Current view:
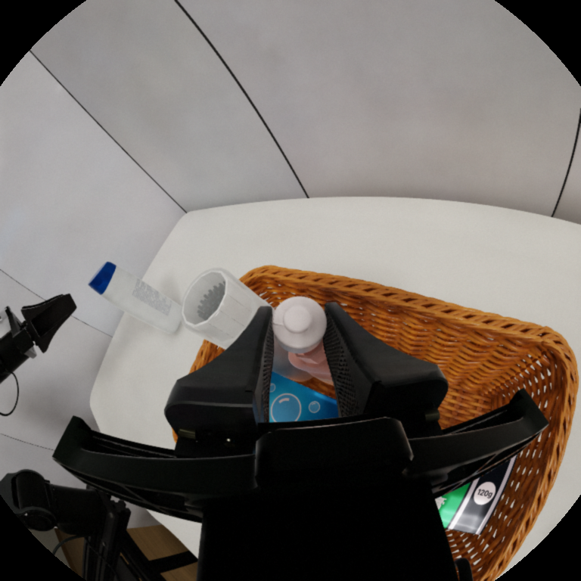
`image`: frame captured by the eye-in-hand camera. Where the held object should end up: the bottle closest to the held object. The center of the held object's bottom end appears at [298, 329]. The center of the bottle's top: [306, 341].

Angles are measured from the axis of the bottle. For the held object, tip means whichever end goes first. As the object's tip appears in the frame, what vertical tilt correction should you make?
Tip tilted down
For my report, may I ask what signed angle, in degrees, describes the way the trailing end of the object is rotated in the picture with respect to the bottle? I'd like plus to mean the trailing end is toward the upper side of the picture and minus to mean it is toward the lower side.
-7.0°
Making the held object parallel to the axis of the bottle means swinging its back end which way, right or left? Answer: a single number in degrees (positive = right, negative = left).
-25.5
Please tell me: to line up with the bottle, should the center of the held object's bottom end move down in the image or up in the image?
down
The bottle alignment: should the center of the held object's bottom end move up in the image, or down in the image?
down
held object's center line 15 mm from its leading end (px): [299, 320]
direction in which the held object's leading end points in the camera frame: [0.01, 0.42, 0.91]
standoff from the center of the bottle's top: 11.4 mm
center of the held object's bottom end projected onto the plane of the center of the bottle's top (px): [307, 336]
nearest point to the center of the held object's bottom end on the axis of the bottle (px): [298, 334]
